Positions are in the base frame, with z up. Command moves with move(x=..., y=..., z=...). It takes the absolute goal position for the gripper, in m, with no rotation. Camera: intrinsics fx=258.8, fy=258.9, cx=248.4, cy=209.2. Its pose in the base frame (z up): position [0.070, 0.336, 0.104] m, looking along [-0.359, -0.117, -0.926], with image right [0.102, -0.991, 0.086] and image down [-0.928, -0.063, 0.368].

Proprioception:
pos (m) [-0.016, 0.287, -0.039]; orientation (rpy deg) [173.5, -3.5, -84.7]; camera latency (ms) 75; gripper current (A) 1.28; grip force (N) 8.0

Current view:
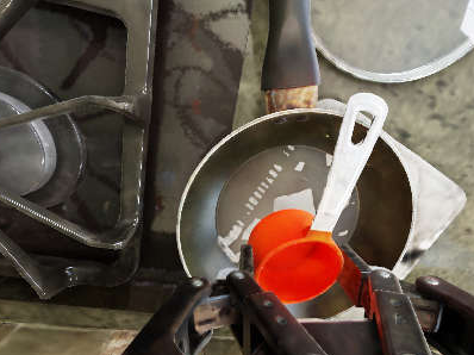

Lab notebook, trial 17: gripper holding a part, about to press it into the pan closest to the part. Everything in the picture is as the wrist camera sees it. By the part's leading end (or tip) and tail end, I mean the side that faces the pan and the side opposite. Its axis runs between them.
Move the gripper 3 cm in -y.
move(x=-0.016, y=0.257, z=-0.039)
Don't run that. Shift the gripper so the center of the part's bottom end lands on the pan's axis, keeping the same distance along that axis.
move(x=-0.031, y=0.264, z=-0.039)
